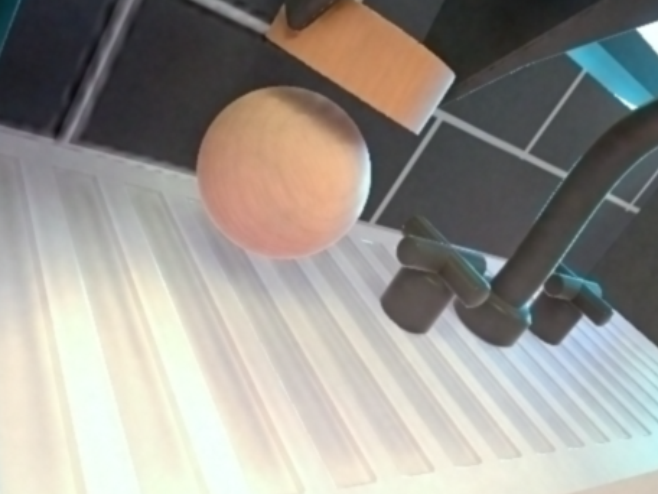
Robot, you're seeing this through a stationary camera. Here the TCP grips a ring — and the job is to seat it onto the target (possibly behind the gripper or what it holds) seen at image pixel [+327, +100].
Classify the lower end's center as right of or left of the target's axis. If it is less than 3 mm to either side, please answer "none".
none
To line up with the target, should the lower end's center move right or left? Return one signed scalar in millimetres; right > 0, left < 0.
-1.3
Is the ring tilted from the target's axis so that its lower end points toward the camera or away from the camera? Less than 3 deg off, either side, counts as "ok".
Toward
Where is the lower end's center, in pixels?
[343, 86]
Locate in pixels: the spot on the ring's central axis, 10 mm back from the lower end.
[366, 48]
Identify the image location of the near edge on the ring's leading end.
[343, 87]
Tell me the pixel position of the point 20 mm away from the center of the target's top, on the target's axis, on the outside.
[373, 23]
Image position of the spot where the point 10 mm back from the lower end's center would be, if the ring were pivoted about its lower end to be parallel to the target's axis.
[365, 48]
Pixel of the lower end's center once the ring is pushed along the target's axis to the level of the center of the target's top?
[333, 102]
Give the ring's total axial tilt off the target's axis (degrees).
8
